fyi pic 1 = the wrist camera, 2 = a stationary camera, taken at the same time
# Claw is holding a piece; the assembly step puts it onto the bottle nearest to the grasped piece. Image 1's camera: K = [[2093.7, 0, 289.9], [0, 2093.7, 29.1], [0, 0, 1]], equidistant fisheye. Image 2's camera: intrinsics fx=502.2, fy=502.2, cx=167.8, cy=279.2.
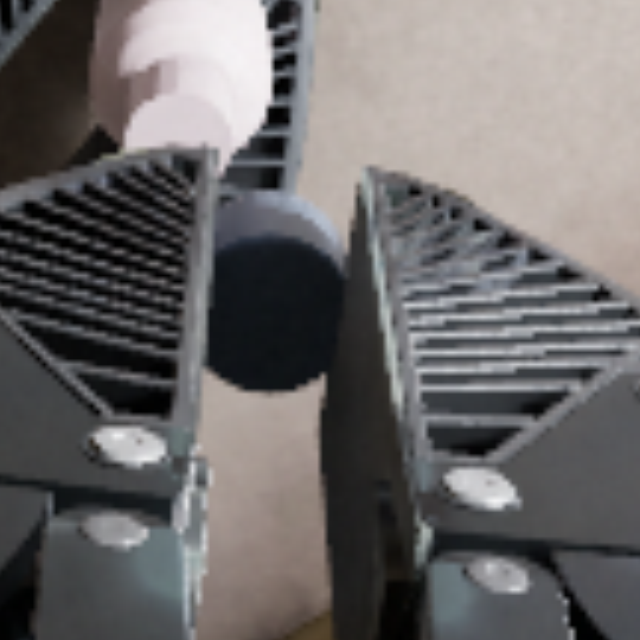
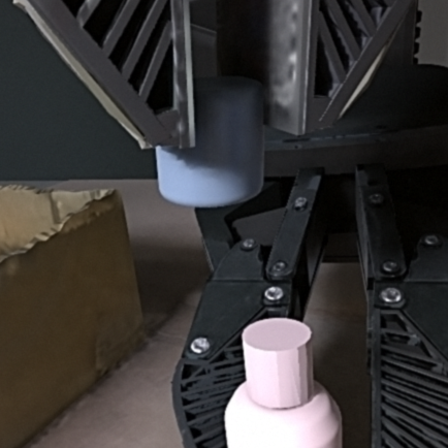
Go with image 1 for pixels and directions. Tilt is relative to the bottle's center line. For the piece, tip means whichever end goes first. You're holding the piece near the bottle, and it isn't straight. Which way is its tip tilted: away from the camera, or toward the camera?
away
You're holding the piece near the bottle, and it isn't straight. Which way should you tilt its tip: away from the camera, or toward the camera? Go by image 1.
toward
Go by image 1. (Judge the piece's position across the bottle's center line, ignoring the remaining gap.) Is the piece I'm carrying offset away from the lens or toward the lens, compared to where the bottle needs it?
It's offset away from the lens.
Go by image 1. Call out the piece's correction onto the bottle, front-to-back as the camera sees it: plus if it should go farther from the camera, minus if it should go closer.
-1.6 mm
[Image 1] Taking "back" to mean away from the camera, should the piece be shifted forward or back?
forward
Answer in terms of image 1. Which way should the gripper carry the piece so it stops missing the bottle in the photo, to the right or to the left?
It should carry it to the left.
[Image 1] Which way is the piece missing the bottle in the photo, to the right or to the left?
It's missing it to the right.
